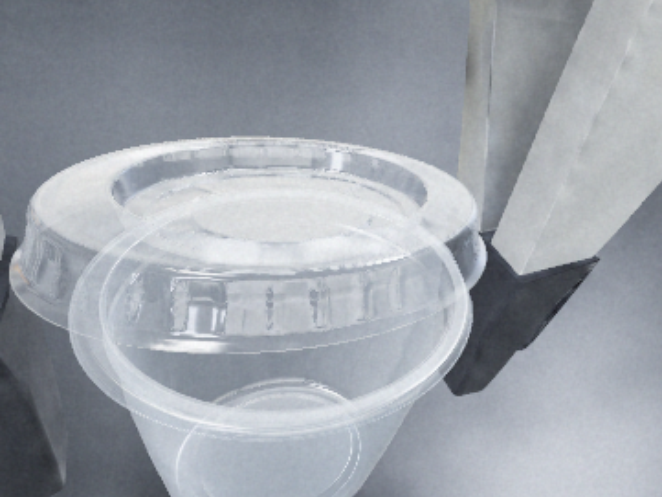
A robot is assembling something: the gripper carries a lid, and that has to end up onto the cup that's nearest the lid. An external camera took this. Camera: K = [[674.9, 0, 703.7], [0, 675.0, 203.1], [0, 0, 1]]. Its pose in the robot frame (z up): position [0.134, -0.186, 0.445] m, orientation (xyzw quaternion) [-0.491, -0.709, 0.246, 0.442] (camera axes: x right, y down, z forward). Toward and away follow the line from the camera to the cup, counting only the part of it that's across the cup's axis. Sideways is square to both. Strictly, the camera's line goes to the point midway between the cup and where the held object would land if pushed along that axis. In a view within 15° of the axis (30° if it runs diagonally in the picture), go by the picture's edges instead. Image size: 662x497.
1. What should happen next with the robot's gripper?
Tilt the lid's rear end 4° right and 16° toward the camera, pivoting on its leading end. Shift the lid 2.1 mm right. Then push it straight on.
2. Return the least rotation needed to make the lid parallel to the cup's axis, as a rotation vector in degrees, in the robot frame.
[-12, 12, 0]
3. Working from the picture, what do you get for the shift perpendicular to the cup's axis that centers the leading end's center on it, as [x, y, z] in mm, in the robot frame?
[-1.1, 1.8, 0.0]
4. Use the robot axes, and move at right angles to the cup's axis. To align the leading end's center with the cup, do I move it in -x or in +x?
-x
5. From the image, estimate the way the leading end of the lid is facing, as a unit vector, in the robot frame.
[0.20, 0.21, -0.96]
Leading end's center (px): x=285, y=246
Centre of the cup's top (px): x=300, y=287
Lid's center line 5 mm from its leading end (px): x=285, y=208
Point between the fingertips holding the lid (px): x=286, y=427
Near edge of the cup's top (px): x=284, y=433
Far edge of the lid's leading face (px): x=299, y=179
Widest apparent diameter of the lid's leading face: 477 px
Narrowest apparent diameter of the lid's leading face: 173 px
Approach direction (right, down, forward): [-0.38, 0.78, 0.49]
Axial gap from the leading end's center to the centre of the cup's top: 6.9 mm
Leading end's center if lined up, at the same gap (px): x=305, y=247
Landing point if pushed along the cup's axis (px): x=280, y=287
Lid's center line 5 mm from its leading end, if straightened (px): x=288, y=214
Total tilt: 17°
